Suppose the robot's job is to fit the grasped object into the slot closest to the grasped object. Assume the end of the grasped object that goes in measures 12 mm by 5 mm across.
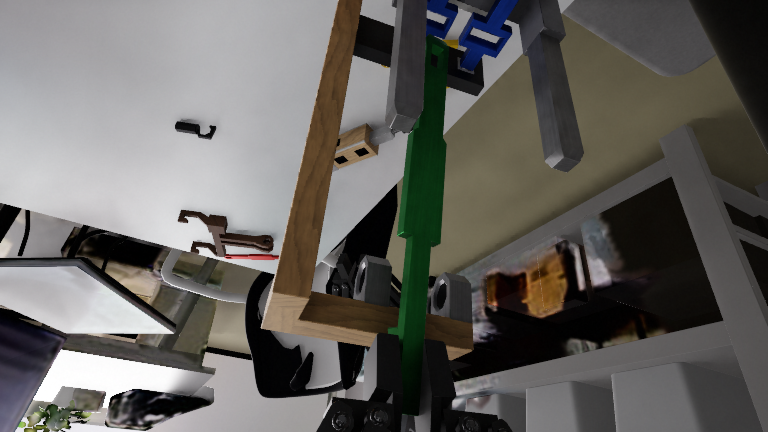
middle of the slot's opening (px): (430, 19)
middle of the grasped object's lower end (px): (436, 38)
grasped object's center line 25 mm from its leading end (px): (432, 79)
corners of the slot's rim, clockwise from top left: (416, 6), (450, 19), (444, 31), (411, 19)
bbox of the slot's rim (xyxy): [411, 6, 450, 31]
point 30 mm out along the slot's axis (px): (429, 58)
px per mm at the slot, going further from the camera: 1.9
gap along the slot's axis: 18.2 mm
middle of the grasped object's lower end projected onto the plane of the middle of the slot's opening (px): (436, 15)
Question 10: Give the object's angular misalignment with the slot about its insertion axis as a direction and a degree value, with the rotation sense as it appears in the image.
clockwise 10 deg
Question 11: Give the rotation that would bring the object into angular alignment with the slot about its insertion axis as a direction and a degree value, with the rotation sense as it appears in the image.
anticlockwise 10 deg
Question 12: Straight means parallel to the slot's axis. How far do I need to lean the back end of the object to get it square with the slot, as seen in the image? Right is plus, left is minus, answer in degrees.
3°
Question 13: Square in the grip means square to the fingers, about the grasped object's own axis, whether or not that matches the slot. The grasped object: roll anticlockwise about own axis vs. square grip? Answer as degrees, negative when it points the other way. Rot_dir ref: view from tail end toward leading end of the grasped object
-9
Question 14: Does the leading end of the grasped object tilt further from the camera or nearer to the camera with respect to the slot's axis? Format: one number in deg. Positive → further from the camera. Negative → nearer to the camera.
-6
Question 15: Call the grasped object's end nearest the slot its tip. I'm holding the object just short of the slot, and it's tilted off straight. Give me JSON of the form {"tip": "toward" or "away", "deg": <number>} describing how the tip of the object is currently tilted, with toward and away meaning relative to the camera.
{"tip": "toward", "deg": 6}
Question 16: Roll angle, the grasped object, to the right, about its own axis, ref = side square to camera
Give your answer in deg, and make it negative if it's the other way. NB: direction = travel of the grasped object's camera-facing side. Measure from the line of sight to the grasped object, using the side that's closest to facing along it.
30
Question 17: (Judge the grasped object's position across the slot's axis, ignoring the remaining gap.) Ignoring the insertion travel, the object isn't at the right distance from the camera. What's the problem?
It's too close to the camera.
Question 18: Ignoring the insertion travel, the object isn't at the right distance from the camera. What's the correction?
Move it farther from the camera.
